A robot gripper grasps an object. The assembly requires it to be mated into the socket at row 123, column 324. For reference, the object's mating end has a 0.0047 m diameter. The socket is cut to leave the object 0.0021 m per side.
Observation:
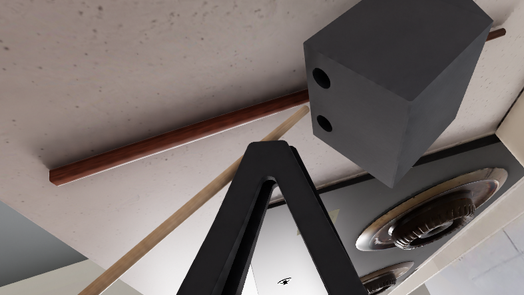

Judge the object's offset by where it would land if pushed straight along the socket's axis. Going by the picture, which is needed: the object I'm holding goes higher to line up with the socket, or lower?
lower

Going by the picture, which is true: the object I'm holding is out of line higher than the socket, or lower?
higher

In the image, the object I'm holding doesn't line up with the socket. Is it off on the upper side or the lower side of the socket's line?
upper

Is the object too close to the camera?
Yes.

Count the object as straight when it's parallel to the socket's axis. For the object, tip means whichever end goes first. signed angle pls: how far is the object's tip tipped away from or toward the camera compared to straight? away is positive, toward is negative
-8.3°
